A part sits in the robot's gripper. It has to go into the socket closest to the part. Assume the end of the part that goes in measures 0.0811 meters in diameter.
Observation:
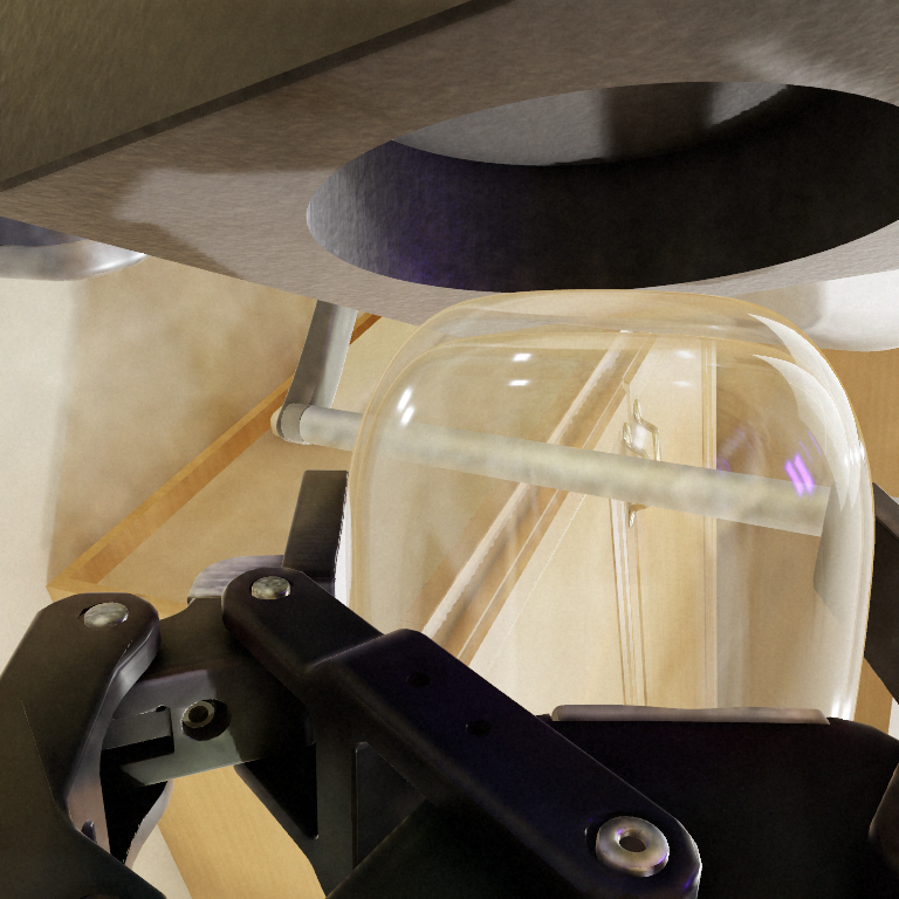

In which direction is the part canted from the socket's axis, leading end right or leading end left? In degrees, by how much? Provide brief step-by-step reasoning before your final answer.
Leading end at (605, 305)
50 mm back along its center line: (595, 607)
If it were straight, that would be at (620, 613)
The difference has a component of 25.1 px left
At about 6.21 px/mm, that's 25.1 / 6.21 = 4.0 mm
Its rear end leans asin(4.0 / 50) = 5° that way, so its leading end points right
Answer: 5 degrees right
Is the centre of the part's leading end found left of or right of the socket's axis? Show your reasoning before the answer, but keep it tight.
Leading end at (605, 305), socket at (611, 220)
Gap along the axis ≈ 6.8 mm
Pushed straight in, it lands at (603, 264)
Its miss has a component of 9.9 px left
Scale that way ≈ 6.67 px/mm
Offset = 9.9 / 6.67 = 1.5 mm
Answer: left
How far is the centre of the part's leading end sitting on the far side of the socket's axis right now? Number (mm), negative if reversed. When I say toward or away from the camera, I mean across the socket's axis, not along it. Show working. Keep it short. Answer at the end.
Leading end at (605, 305), socket at (611, 220)
Gap along the axis ≈ 6.8 mm
Pushed straight in, it lands at (603, 264)
Its miss has a component of 42.3 px farther from the camera
Scale that way ≈ 1.83 px/mm
Offset = 42.3 / 1.83 = 23.1 mm
Answer: 23.1
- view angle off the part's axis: 84 degrees
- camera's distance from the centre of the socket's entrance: 13.9 cm
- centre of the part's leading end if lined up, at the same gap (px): (614, 268)
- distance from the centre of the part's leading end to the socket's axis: 23.1 mm
